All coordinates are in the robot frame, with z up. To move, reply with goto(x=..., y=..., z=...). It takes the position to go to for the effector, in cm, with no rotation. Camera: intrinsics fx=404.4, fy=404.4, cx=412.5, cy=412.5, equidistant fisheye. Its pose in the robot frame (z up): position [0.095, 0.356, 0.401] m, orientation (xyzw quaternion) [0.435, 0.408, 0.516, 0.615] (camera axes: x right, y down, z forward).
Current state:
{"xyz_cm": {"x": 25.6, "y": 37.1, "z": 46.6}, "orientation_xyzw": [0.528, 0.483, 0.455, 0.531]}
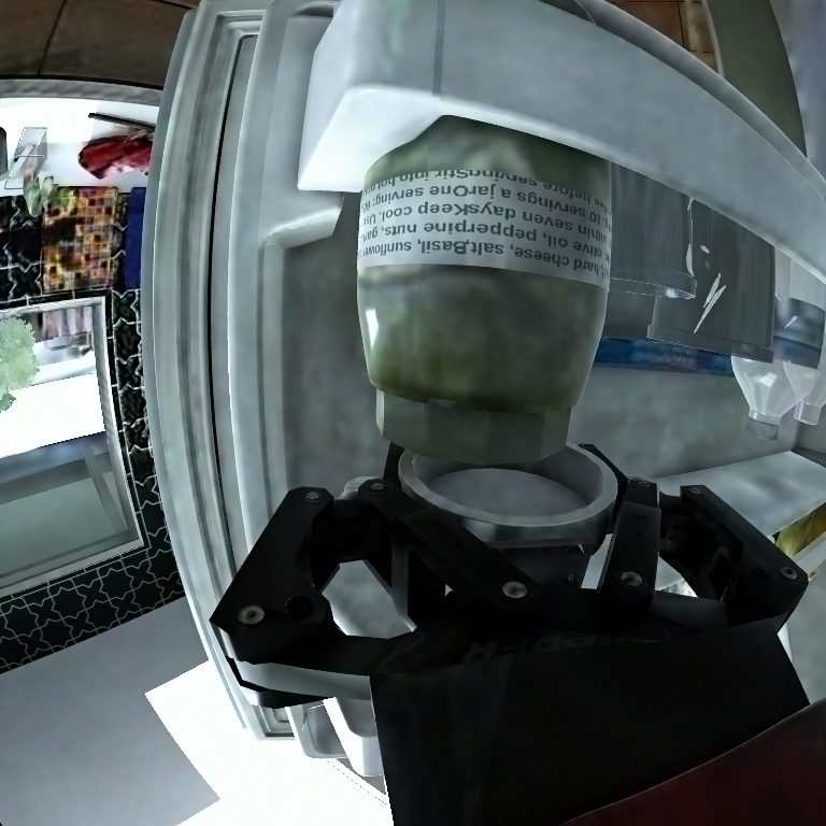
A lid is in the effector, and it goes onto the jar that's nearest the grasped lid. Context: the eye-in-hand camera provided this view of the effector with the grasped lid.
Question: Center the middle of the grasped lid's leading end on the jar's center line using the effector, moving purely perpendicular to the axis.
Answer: goto(x=26.8, y=35.7, z=46.6)
